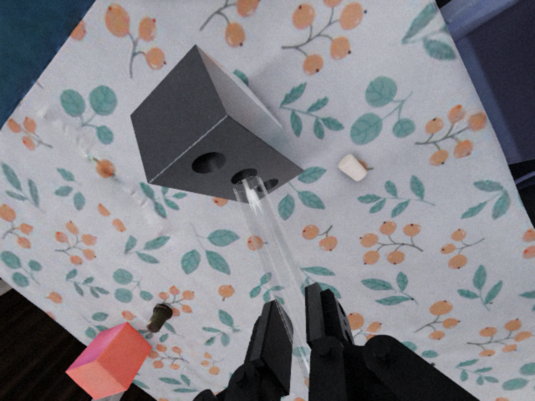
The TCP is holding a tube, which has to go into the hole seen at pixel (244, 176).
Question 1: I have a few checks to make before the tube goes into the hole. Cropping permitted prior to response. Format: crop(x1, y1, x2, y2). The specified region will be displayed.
crop(170, 130, 350, 310)
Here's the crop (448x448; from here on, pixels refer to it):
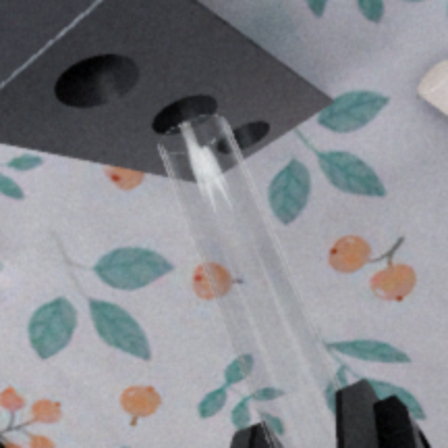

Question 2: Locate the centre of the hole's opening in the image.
(185, 115)

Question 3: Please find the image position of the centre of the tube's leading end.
(193, 135)

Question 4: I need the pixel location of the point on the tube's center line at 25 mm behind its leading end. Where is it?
(226, 219)

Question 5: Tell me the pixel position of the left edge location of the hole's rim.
(152, 129)

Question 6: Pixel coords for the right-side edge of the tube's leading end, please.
(227, 121)

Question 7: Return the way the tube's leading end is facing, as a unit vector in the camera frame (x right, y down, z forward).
[-0.37, -0.87, 0.33]

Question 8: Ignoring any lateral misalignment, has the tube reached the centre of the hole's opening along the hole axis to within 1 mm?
No

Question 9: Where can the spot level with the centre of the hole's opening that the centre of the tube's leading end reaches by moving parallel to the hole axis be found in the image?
(175, 94)

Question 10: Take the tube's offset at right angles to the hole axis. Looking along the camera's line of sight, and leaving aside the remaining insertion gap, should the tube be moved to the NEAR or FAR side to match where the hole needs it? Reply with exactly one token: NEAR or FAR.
FAR

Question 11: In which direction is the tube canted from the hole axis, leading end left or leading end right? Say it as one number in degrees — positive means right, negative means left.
+1
